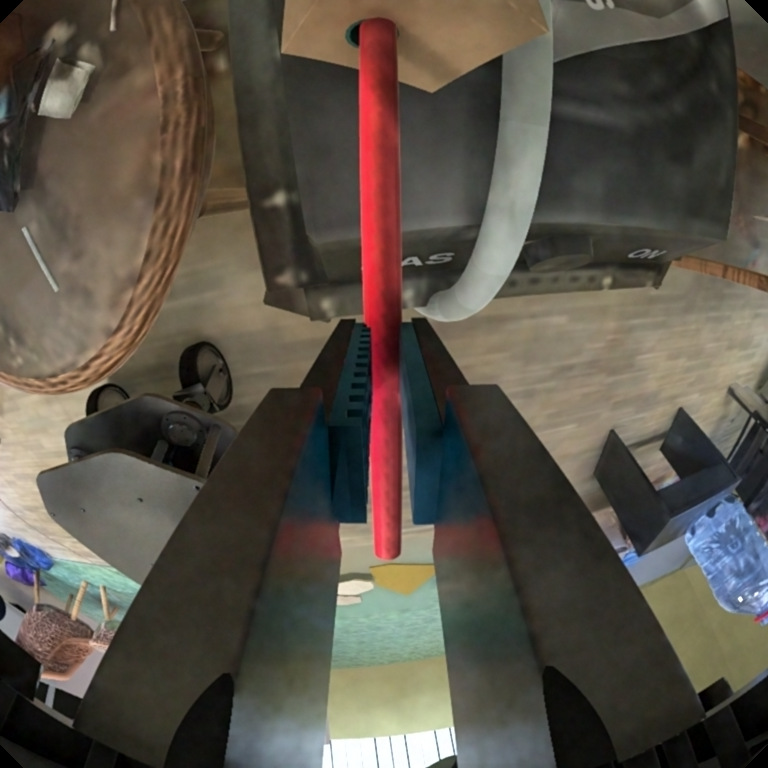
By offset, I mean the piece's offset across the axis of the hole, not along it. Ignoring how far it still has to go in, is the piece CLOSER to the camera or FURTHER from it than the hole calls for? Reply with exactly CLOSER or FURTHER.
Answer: CLOSER
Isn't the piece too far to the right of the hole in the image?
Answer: Yes
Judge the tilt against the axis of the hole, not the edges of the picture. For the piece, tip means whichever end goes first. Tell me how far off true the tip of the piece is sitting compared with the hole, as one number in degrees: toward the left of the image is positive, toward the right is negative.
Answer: -2.1°
